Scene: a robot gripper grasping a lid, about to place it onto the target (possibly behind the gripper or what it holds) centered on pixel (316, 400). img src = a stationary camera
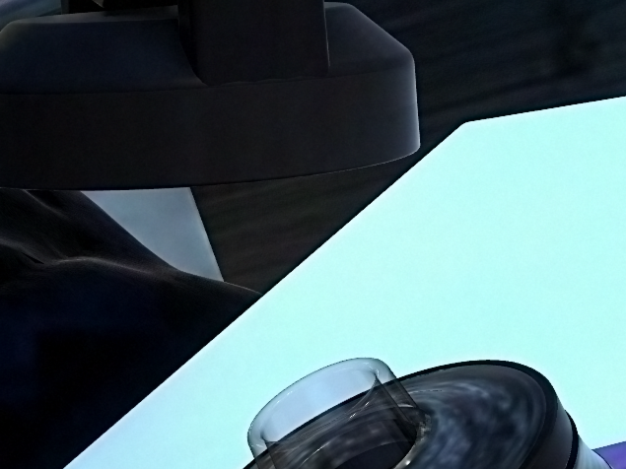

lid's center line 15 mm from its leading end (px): x=187, y=68
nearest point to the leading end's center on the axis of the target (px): x=184, y=168
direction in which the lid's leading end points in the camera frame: [0.05, 0.97, 0.23]
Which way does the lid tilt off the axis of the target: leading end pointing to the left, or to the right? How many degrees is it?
25° left
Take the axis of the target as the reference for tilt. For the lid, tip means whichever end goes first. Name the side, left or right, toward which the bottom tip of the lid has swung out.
left
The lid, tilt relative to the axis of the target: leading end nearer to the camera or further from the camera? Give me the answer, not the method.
nearer
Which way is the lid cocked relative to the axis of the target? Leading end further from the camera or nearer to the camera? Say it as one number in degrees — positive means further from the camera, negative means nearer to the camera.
-7
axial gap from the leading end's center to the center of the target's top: 47.5 mm
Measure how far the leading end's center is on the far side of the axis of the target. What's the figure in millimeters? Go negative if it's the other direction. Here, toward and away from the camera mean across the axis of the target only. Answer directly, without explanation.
2.3
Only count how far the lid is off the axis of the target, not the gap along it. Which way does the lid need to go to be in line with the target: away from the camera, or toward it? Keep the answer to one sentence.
It needs to go toward the camera.
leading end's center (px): x=194, y=159
